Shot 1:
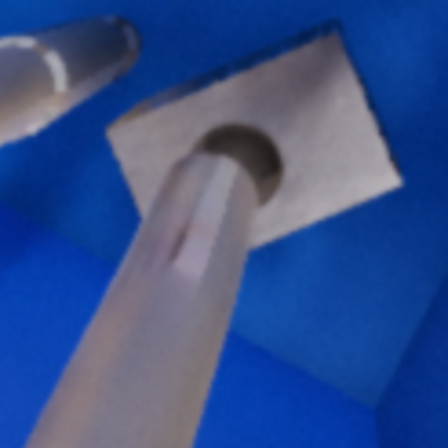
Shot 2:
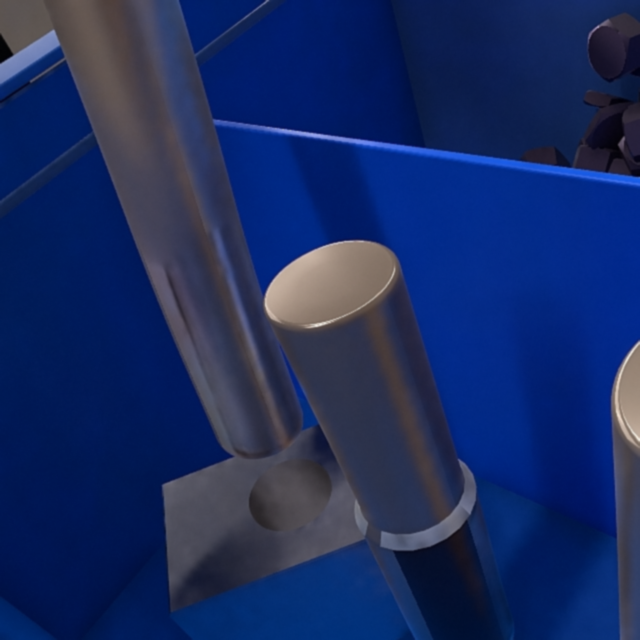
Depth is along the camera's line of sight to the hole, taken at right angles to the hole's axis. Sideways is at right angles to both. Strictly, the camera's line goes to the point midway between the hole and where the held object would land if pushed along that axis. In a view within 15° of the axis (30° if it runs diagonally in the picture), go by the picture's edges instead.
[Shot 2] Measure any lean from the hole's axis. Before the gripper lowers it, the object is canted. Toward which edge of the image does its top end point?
Right
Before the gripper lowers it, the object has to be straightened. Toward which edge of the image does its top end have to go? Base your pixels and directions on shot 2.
Left
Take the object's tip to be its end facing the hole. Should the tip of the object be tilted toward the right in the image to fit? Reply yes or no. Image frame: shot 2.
yes
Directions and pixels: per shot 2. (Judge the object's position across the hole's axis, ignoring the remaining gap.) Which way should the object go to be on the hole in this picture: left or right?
left
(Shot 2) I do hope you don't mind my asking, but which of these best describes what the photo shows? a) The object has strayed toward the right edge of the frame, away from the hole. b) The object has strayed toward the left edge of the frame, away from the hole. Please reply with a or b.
a
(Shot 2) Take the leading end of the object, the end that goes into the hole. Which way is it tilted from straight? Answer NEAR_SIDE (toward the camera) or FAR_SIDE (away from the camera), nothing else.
NEAR_SIDE
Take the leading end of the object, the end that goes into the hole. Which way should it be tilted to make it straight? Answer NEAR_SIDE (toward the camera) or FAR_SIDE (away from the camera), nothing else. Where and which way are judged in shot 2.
FAR_SIDE
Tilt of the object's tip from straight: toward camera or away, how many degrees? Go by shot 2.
Toward, 7°
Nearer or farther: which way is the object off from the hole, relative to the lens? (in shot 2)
Nearer
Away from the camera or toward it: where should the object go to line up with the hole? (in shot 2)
Away from it
